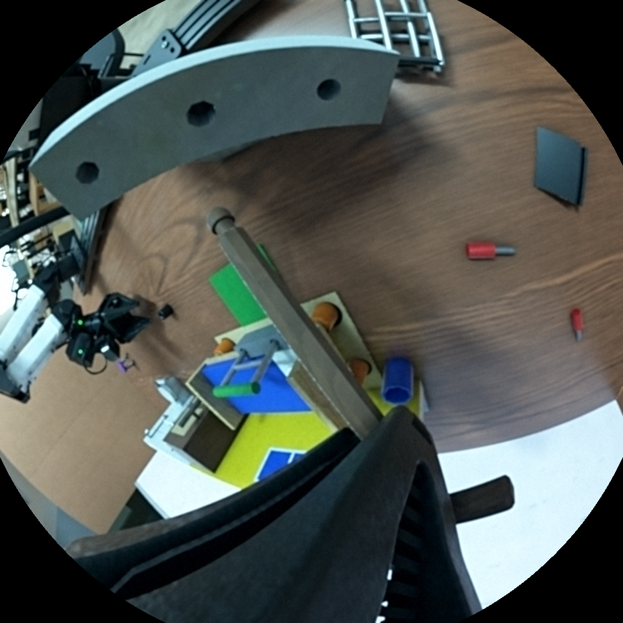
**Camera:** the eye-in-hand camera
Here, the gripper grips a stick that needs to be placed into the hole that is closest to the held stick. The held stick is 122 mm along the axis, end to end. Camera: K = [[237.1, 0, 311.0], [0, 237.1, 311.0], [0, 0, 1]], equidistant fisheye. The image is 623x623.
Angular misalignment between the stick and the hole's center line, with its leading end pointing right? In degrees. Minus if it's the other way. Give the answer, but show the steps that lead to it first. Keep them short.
Leading end at (215, 213)
50 mm back along its center line: (313, 351)
If it were straight, that would be at (265, 376)
The difference has a component of 55.2 px right
At about 4.24 px/mm, that's 55.2 / 4.24 = 13.0 mm
Its tail end leans asin(13.0 / 50) = 15° that way, so its leading end points left
Answer: -15
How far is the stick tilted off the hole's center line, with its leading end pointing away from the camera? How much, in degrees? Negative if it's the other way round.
-2
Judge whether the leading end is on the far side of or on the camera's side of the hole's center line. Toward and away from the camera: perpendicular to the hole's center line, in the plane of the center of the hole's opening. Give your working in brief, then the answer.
Leading end at (215, 213), hole at (201, 114)
Gap along the axis ≈ 66.2 mm
Pushed straight in, it lands at (198, 126)
Its miss has a component of 11.3 px away from the camera
Scale that way ≈ 1.7 px/mm
Offset = 11.3 / 1.7 = 6.6 mm
Answer: Far side
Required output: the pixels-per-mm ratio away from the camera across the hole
1.7
